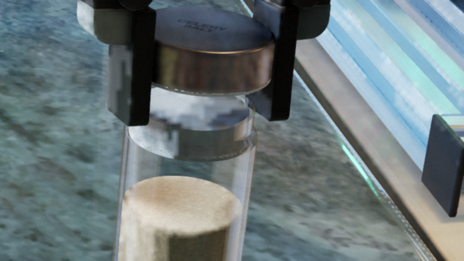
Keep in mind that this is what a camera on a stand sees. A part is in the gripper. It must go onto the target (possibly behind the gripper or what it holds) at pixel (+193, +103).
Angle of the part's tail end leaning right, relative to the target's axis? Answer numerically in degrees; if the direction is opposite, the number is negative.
0
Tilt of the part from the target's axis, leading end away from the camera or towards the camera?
towards
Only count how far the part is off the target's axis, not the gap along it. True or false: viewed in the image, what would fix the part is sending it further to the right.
False
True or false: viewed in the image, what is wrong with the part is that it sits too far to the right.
True
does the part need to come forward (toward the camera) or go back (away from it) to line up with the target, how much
back, 1.9 mm
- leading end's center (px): (200, 70)
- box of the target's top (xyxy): [132, 78, 255, 130]
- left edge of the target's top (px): (131, 96)
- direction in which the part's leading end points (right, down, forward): [-0.11, 0.92, 0.39]
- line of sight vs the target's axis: 66°
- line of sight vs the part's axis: 70°
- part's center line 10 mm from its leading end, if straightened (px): (204, 41)
